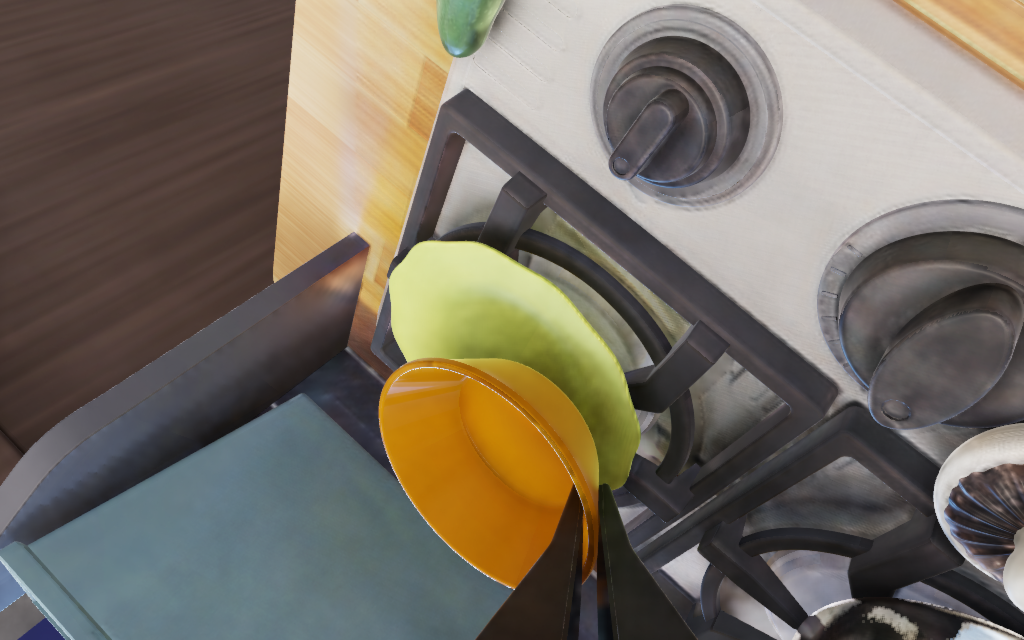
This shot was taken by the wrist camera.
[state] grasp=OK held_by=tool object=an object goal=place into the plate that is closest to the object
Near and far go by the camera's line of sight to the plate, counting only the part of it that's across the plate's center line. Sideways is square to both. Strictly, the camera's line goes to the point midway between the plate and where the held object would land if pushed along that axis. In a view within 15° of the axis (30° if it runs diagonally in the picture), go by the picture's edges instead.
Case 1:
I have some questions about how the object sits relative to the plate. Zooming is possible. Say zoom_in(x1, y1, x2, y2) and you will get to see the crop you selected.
zoom_in(350, 90, 870, 610)
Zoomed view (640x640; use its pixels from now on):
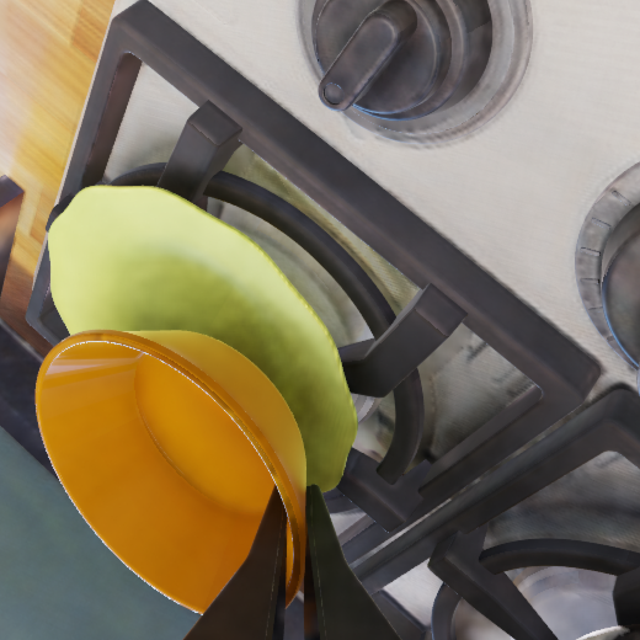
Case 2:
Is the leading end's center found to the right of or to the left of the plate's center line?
Right
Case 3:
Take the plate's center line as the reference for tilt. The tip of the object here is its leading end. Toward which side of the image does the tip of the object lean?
Right
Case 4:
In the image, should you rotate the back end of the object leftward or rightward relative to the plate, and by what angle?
Rightward, 3°
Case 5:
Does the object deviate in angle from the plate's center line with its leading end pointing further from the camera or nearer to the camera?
Further
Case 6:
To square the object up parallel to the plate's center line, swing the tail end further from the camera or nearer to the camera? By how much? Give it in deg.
4 degrees further
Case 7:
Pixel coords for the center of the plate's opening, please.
(183, 356)
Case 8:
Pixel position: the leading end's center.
(219, 420)
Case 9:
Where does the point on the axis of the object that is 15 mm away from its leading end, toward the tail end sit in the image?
(184, 454)
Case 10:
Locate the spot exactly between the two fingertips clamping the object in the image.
(297, 505)
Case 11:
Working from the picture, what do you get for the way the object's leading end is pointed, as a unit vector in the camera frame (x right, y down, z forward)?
[0.59, -0.45, 0.67]
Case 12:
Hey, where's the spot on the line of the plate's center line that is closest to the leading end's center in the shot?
(168, 370)
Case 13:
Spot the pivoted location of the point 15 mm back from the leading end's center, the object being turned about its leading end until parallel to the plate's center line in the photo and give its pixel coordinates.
(184, 458)
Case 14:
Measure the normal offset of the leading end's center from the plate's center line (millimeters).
18.2
